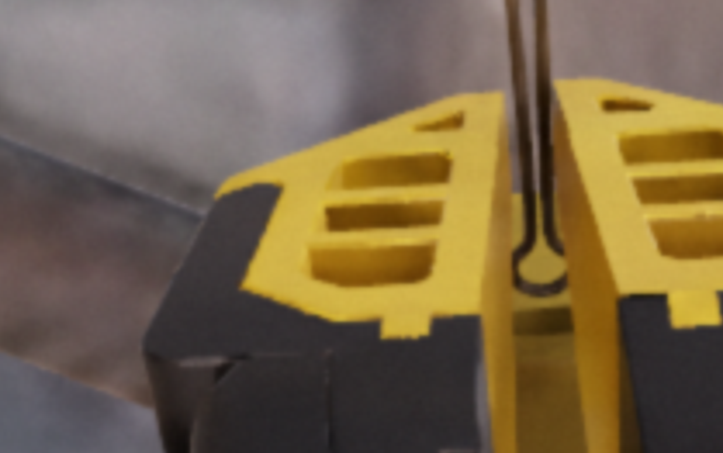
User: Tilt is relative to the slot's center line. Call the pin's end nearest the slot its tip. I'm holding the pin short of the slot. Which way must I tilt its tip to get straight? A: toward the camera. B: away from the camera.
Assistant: A

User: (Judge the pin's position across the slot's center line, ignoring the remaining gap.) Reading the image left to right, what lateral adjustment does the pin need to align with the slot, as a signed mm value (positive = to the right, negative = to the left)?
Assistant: +1.7 mm
